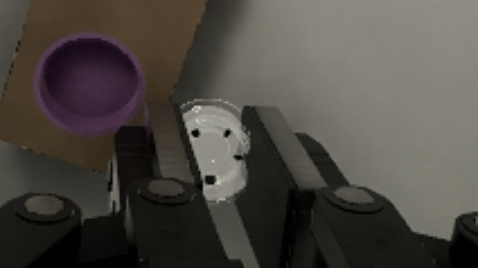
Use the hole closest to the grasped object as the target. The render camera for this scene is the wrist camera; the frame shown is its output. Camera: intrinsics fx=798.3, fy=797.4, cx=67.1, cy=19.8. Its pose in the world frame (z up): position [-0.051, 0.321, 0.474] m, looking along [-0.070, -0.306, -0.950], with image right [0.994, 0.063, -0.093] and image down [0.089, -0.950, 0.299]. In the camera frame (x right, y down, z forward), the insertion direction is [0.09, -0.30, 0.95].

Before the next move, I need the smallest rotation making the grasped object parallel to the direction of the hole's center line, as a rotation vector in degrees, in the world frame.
[7, 0, 0]
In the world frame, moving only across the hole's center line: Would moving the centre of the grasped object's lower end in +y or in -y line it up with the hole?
+y
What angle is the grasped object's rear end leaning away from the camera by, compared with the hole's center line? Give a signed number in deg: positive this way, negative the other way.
-7
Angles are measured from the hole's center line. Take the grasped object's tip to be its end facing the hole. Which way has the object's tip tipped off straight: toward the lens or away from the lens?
Away from the lens, by 7°.
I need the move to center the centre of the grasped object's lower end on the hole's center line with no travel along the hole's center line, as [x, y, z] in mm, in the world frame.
[-25.8, 9.2, 0.0]
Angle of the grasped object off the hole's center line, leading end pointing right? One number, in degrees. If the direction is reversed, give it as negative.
0
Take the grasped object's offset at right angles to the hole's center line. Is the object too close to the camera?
No.
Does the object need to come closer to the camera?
Yes.
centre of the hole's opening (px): (89, 85)
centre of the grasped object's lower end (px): (207, 141)
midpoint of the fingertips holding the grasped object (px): (206, 149)
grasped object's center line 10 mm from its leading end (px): (211, 158)
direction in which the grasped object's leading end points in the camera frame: [0.09, -0.19, 0.98]
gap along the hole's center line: 2 mm
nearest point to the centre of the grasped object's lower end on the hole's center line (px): (88, 88)
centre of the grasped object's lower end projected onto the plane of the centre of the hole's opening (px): (206, 137)
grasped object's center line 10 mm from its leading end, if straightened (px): (211, 163)
